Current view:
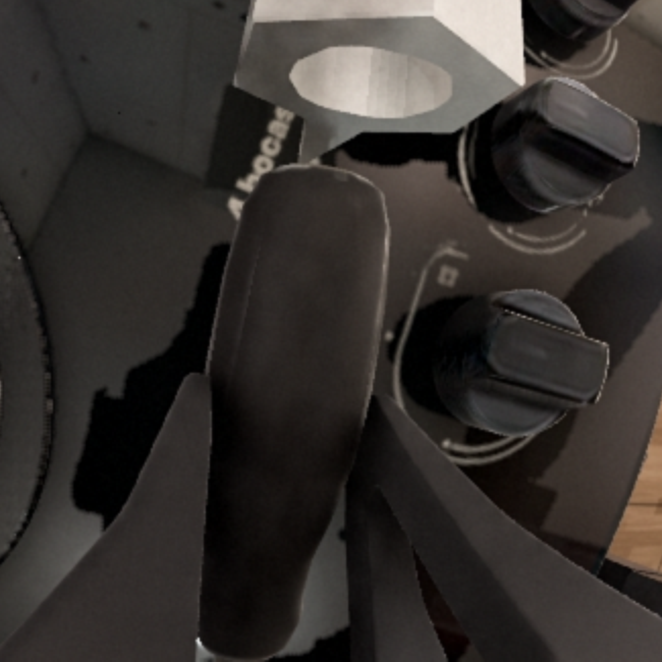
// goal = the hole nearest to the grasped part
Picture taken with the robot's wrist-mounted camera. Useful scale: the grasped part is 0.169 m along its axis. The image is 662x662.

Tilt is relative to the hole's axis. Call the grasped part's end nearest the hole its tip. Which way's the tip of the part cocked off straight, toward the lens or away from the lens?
Toward
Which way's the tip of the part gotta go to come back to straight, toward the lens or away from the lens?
Away
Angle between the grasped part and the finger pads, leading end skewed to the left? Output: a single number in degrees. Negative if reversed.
0
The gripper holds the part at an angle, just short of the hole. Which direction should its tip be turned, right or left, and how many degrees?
Left, 2 degrees
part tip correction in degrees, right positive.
-2
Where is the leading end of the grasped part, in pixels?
(323, 171)
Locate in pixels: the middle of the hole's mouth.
(370, 86)
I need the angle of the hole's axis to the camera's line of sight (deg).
66
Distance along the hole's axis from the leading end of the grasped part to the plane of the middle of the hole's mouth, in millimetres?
16.3 mm
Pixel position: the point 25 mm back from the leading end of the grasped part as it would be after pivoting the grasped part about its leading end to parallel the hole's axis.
(302, 323)
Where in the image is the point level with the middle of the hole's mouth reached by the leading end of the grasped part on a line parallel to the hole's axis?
(335, 82)
